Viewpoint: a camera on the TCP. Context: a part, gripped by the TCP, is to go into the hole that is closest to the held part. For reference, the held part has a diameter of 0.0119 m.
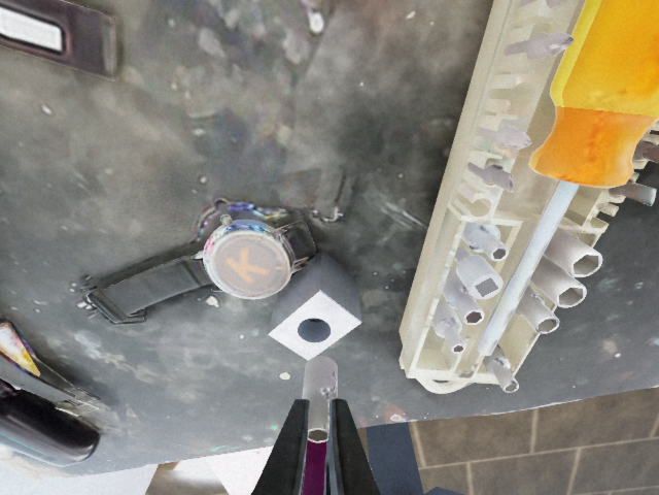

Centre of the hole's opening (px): [314, 330]
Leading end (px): [321, 366]
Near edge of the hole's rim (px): [314, 317]
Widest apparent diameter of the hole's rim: 34 px
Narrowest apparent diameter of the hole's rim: 25 px
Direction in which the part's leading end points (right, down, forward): [0.02, -0.48, 0.88]
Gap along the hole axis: 20.0 mm
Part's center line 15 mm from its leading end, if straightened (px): [320, 404]
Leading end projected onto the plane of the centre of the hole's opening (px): [322, 327]
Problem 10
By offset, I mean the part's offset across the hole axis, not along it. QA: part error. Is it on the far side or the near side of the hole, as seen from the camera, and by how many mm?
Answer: Near side, 2.0 mm
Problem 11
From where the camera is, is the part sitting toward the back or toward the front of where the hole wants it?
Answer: front
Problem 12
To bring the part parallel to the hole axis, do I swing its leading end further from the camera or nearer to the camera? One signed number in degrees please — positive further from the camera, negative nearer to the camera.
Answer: 0
